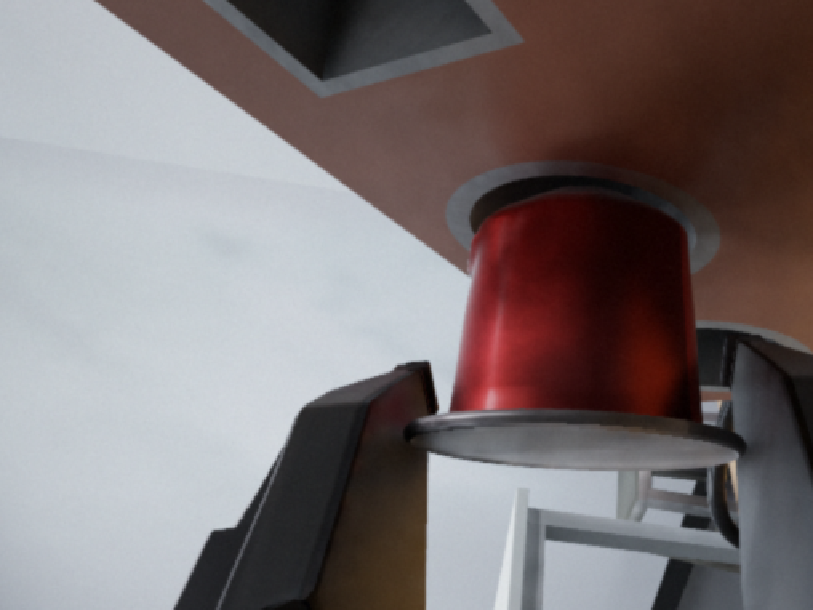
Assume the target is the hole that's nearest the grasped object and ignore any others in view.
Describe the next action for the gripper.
Tilt the grasped object's tail end 4 degrees left and 6 degrees to the near side, pivoting on its leading end. Shift the grasped object 10.9 mm to the far side. Then slide it straight in.
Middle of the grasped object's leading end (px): [584, 205]
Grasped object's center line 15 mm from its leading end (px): [578, 335]
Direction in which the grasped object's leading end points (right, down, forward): [0.05, -0.99, 0.13]
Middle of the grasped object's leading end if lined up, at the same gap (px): [580, 248]
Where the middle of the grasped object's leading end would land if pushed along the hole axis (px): [586, 190]
